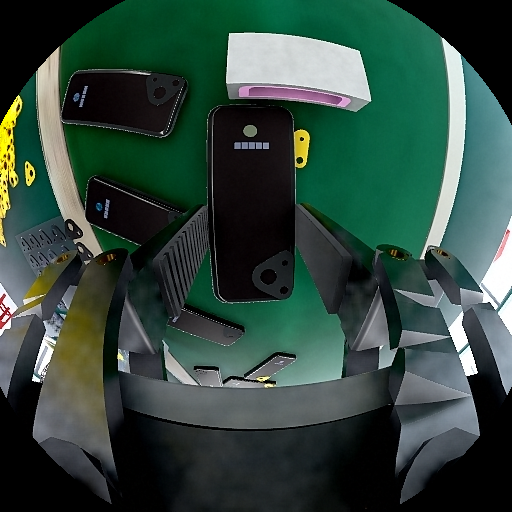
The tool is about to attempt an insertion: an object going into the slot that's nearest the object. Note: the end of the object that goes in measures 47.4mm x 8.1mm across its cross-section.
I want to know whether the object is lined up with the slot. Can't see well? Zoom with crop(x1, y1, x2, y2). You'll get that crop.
crop(100, 60, 390, 350)
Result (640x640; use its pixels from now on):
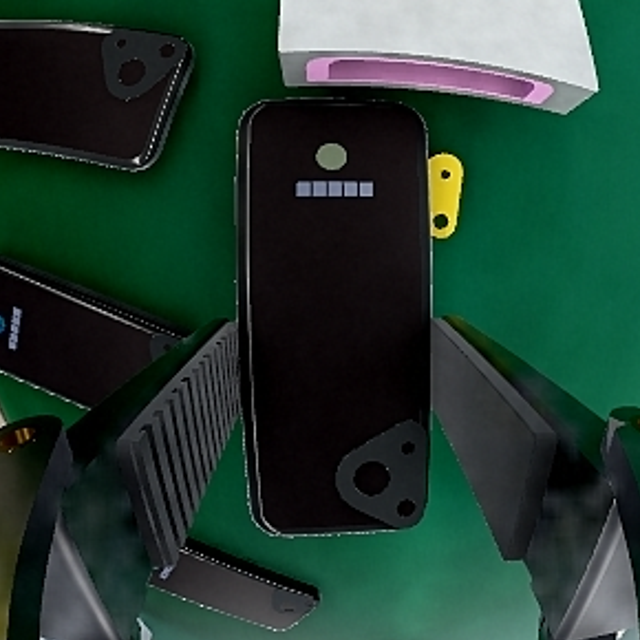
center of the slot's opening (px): [435, 75]
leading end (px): [332, 101]
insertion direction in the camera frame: [-0.01, -0.96, -0.26]
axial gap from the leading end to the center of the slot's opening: 1.2 mm
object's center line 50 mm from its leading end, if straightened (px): [333, 285]
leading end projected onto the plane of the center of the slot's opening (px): [332, 97]
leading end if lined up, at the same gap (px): [435, 79]
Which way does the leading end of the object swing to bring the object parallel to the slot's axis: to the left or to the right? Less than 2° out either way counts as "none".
none
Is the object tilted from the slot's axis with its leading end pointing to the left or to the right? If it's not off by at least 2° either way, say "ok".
ok
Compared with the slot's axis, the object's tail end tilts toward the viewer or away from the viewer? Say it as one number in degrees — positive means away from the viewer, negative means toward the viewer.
-1.0
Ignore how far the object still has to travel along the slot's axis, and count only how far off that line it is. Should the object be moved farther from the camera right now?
No
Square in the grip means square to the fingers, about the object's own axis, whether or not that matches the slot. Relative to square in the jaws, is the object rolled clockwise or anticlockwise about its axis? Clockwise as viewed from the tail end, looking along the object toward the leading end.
clockwise
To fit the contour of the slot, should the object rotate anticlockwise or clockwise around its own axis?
anticlockwise
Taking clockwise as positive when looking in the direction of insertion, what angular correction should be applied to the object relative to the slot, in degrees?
-2.9°
